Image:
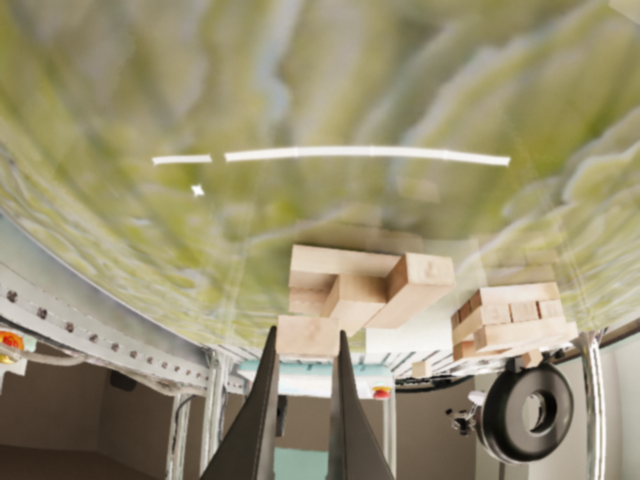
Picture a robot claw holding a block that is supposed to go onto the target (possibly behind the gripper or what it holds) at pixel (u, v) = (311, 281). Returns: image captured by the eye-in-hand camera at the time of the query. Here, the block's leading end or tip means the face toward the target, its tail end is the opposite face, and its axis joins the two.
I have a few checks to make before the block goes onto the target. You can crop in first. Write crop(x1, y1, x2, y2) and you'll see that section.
crop(230, 220, 380, 370)
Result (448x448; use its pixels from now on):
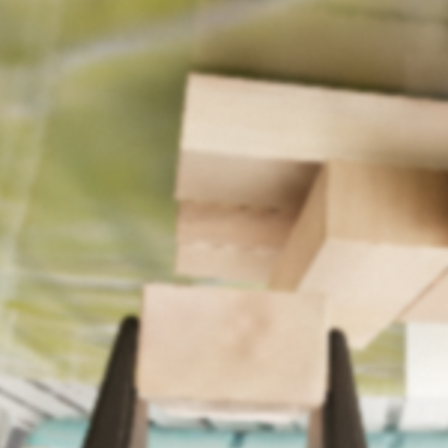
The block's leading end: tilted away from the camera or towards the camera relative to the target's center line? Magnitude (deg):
6° towards
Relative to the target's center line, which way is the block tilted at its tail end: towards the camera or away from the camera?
Away
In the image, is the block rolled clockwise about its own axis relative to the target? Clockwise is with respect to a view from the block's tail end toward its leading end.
No
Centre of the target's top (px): (243, 183)
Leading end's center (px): (234, 326)
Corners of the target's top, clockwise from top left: (178, 146), (325, 162), (300, 214), (171, 200)
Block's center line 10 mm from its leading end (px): (230, 385)
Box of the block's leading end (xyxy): [142, 281, 329, 353]
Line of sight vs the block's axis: 82°
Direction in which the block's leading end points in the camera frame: [0.05, -0.90, 0.42]
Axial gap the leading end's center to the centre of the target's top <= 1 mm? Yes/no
No
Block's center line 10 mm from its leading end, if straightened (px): (230, 384)
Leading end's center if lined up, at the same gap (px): (233, 327)
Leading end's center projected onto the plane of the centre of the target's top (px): (244, 182)
